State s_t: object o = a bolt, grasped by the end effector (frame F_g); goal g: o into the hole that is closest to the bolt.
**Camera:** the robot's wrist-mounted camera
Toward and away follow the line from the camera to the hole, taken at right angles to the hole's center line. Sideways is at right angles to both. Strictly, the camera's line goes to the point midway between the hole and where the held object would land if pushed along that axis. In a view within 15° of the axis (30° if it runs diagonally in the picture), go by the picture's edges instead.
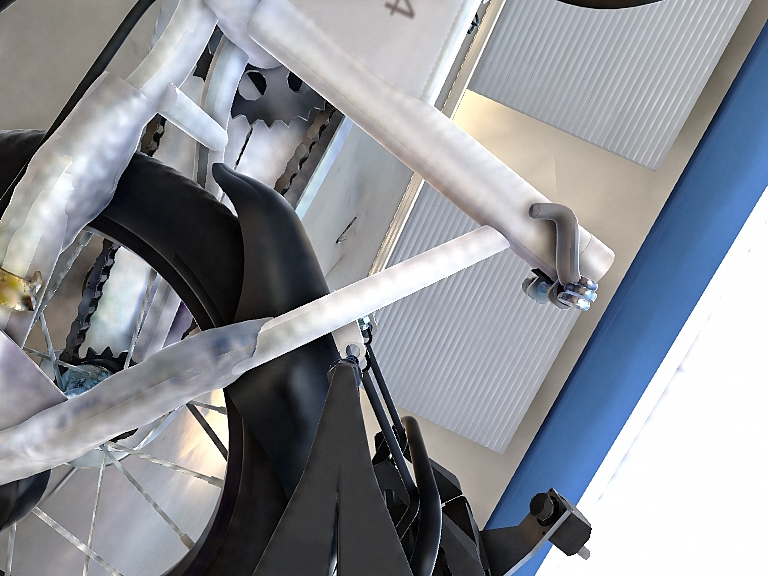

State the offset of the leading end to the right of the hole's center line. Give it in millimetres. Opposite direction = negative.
+1.7
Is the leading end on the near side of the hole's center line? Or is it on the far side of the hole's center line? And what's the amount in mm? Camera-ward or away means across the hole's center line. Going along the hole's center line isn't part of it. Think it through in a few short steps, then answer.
Leading end at [351, 362], hole at [352, 351]
Gap along the axis ≈ 27.1 mm
Pushed straight in, it lands at [359, 346]
Its miss has a component of 7.9 px to the near side
Scale that way ≈ 2.09 px/mm
Offset = 7.9 / 2.09 = 3.8 mm
=> near side, 3.8 mm
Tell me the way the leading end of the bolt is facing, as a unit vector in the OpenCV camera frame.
[0.04, -0.05, 1.00]
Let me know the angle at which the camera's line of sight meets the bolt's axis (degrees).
16°
